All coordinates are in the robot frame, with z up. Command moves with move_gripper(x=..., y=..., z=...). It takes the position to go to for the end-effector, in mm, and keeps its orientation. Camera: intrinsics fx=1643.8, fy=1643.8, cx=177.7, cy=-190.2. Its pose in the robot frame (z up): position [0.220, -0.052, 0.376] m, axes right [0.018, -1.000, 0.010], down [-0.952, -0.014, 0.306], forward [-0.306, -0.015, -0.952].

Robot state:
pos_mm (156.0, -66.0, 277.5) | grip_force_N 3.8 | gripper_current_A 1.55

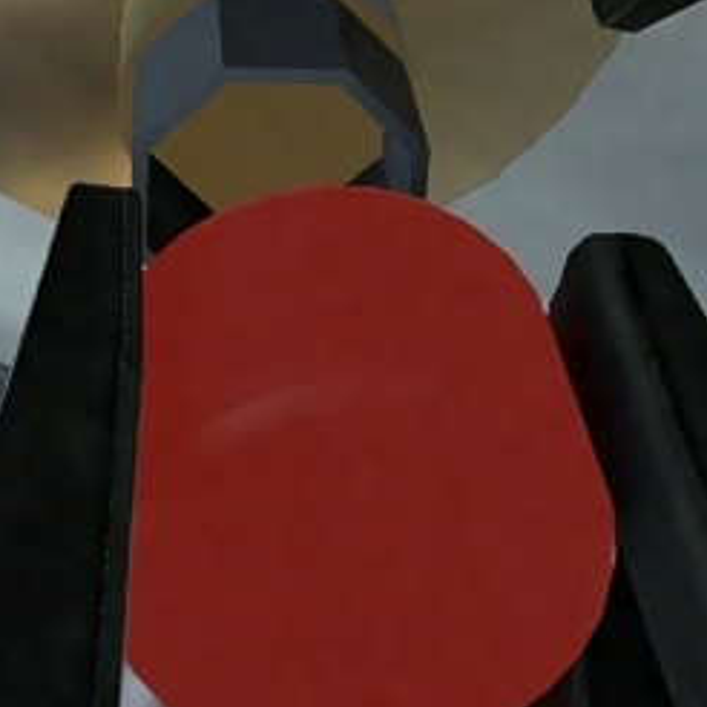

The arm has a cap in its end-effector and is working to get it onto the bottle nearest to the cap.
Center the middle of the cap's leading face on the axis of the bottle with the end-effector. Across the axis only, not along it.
move_gripper(x=155.9, y=-64.2, z=277.5)
